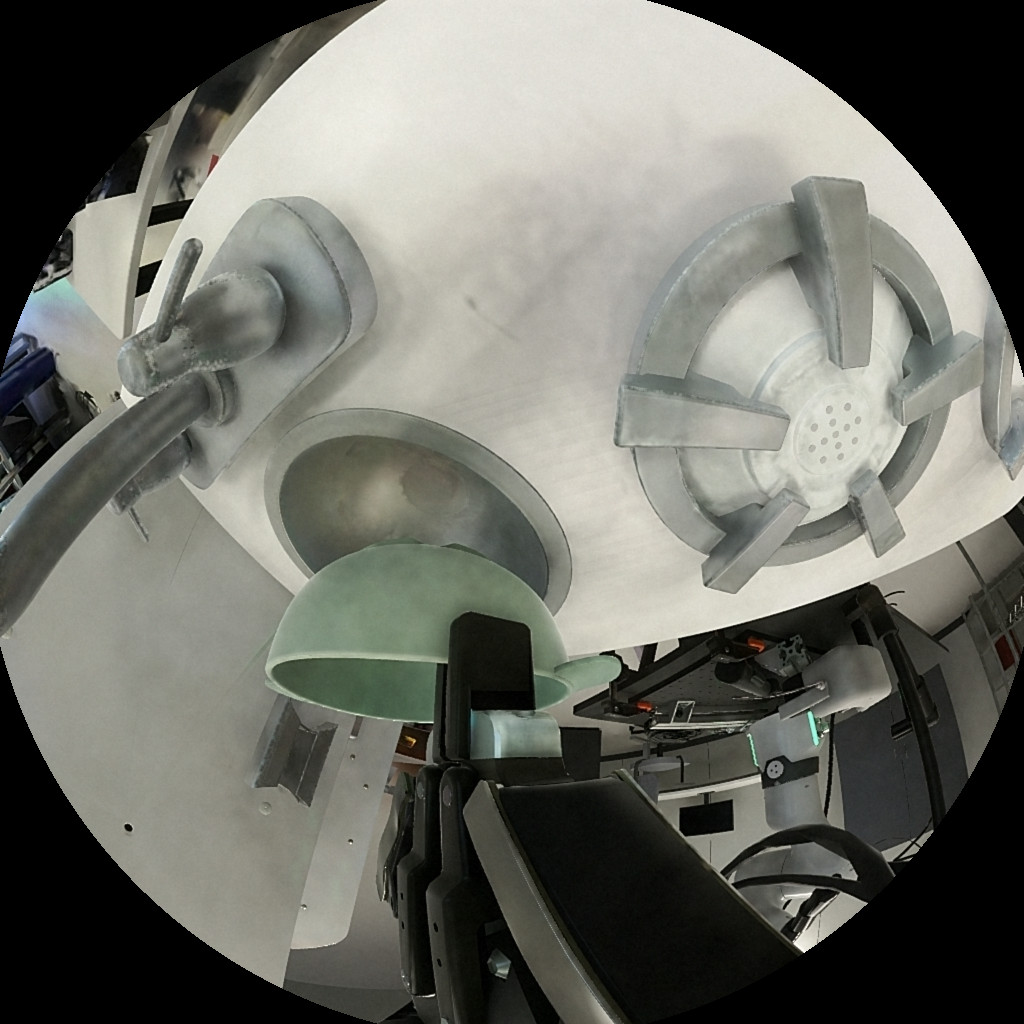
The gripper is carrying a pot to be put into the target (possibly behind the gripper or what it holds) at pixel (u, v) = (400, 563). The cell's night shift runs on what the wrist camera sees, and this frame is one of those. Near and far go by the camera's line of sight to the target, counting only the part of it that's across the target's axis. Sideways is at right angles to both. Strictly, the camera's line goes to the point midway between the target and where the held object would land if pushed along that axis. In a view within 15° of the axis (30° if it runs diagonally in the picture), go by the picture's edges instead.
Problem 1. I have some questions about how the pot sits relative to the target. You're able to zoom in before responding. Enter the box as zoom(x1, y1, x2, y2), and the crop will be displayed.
zoom(160, 250, 700, 790)
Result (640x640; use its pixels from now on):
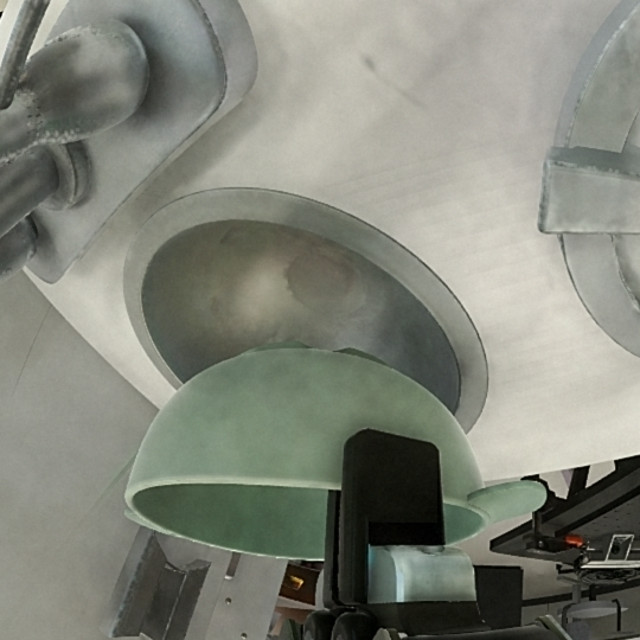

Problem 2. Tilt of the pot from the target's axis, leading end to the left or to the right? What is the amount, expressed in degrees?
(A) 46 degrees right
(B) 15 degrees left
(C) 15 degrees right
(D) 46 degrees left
B

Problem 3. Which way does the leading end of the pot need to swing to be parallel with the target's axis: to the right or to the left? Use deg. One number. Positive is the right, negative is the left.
15

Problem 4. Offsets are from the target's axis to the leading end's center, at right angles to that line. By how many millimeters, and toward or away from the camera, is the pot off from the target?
8 mm toward the camera.

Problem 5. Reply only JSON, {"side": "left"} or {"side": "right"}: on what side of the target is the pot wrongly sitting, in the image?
{"side": "right"}

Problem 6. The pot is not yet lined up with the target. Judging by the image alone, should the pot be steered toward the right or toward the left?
Toward the left

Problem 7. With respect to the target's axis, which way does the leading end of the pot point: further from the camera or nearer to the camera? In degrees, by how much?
1 degree nearer

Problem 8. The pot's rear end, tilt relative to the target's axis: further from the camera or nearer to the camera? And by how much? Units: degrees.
1 degree further

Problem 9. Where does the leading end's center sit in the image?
[313, 395]

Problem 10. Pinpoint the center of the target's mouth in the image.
[285, 371]

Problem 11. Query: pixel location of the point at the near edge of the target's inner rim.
[334, 243]

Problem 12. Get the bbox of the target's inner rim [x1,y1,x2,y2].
[141, 220, 459, 460]

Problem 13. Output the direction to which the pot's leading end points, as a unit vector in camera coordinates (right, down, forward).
[-0.07, -0.75, 0.65]

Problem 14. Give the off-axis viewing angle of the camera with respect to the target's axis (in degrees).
56

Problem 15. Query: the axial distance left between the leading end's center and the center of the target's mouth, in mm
11

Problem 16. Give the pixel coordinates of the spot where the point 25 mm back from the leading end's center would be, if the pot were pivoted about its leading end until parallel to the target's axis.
[293, 450]

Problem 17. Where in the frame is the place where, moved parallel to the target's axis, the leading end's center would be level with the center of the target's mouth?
[321, 375]

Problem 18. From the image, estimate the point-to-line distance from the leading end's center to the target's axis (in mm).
17
